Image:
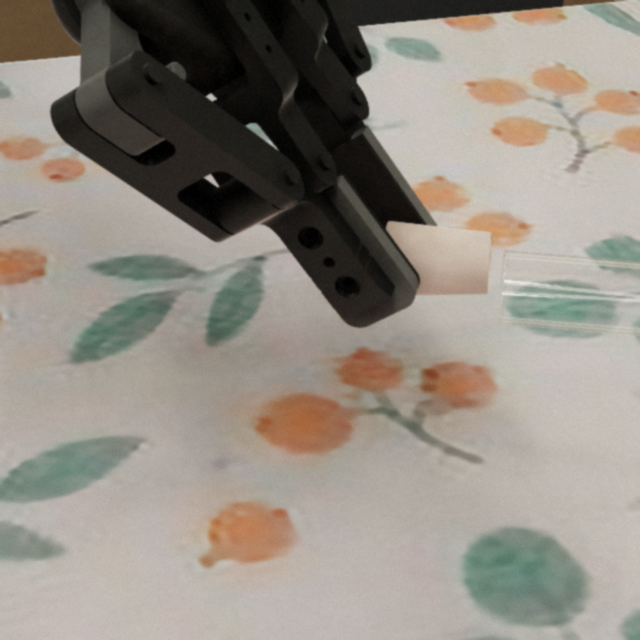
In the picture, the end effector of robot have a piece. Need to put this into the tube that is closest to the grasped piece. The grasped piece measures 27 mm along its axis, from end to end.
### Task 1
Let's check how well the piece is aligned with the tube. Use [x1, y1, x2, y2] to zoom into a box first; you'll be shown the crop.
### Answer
[380, 180, 570, 370]
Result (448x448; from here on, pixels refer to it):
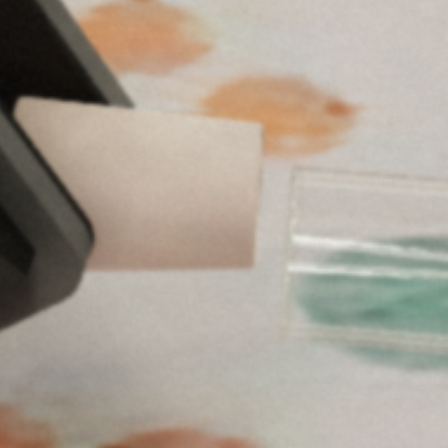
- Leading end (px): (260, 196)
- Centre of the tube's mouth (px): (284, 252)
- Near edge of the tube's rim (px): (285, 253)
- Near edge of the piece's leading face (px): (258, 196)
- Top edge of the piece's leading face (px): (264, 122)
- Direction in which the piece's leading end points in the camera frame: [0.99, 0.05, -0.11]
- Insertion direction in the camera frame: [0.99, 0.08, -0.08]
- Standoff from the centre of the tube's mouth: 3.3 mm
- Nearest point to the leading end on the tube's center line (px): (255, 250)
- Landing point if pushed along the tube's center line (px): (290, 199)

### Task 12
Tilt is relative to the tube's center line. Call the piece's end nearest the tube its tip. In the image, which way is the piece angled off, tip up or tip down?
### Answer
Tip up

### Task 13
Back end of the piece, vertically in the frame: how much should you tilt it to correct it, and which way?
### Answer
2°, up

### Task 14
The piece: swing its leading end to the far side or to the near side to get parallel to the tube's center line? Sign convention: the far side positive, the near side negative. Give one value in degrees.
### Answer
1

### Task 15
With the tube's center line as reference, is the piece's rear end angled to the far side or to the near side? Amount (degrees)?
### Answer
Far side, 1 degree
